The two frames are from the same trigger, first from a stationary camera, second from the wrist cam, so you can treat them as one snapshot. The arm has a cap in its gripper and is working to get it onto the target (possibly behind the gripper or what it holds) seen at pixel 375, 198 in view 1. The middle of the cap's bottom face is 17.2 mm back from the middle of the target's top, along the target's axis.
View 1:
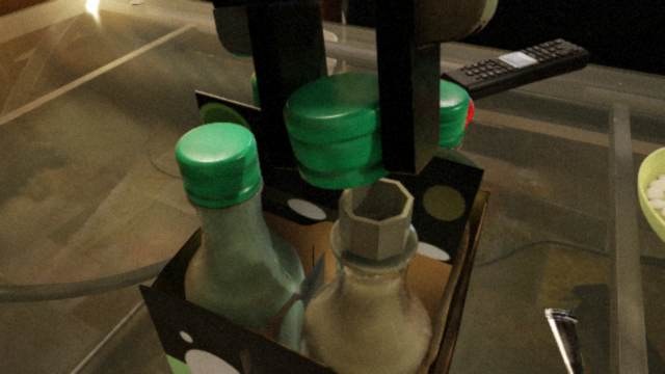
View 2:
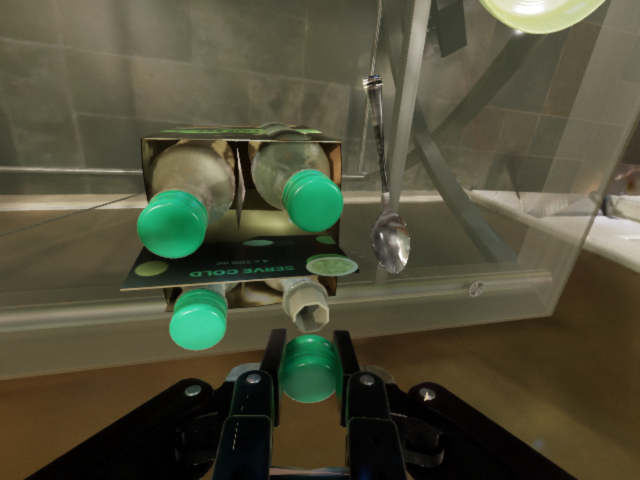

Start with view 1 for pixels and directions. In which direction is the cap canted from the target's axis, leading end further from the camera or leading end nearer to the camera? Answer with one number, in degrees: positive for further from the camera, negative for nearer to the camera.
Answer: -4
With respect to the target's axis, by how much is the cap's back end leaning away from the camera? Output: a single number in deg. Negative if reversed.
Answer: 4
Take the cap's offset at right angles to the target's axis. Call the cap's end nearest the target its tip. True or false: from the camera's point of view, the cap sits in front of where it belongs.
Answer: True
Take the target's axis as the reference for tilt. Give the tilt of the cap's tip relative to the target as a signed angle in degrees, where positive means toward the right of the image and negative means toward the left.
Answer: +12°
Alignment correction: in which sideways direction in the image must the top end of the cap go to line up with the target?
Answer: Right
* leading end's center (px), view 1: (350, 159)
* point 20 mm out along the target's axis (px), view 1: (379, 137)
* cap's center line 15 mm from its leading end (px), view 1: (338, 102)
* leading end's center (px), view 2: (309, 354)
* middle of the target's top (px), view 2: (311, 318)
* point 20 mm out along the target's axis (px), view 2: (320, 345)
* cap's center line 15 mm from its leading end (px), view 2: (309, 380)
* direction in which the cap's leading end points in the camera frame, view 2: [-0.03, -0.42, 0.91]
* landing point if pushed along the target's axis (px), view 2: (302, 330)
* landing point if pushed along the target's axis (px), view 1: (349, 211)
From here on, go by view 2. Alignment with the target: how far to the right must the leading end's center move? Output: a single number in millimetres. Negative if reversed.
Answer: 6.3
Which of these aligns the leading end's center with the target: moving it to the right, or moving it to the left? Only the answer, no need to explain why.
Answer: right
